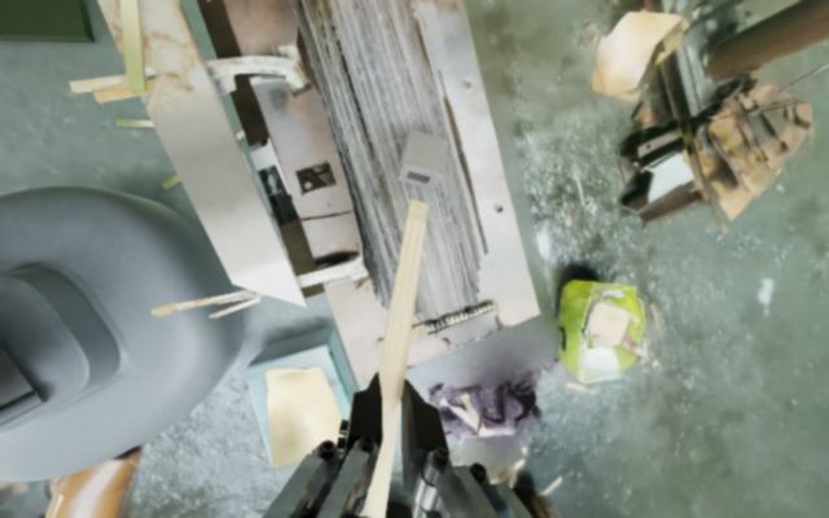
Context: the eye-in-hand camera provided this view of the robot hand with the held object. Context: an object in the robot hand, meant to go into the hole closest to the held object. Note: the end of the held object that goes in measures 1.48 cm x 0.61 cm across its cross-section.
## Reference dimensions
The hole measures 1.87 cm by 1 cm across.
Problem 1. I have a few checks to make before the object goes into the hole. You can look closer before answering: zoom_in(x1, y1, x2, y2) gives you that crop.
zoom_in(370, 130, 510, 270)
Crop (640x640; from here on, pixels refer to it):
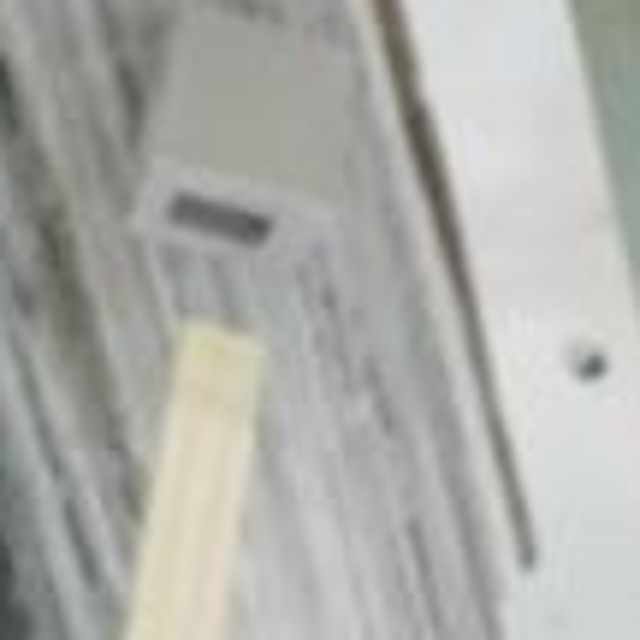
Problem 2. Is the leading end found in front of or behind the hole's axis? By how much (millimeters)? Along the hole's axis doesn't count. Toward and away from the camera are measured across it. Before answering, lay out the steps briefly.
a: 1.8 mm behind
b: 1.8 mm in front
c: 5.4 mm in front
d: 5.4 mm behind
Leading end at [219, 339], hole at [218, 220]
Gap along the axis ≈ 26.7 mm
Pushed straight in, it lands at [241, 206]
Its miss has a component of 17.6 px toward the viewer
Scale that way ≈ 3.27 px/mm
Offset = 17.6 / 3.27 = 5.4 mm
Answer: c
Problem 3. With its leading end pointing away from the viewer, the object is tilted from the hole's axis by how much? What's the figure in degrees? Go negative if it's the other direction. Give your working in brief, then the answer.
If it were straight, the object would be seen about 61° from end-on
It's seen about 49° from end-on
Its rear end leans 61 - 49 = 12° toward the viewer, so its leading end points away from the viewer
Answer: 12
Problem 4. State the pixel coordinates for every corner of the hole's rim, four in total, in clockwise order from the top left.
[175, 190], [276, 220], [259, 248], [162, 220]
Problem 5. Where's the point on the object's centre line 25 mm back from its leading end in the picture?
[200, 456]
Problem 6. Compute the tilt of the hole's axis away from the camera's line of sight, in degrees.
56
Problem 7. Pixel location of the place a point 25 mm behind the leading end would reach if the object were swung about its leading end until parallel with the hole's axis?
[197, 472]
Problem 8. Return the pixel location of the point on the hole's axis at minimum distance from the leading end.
[196, 350]
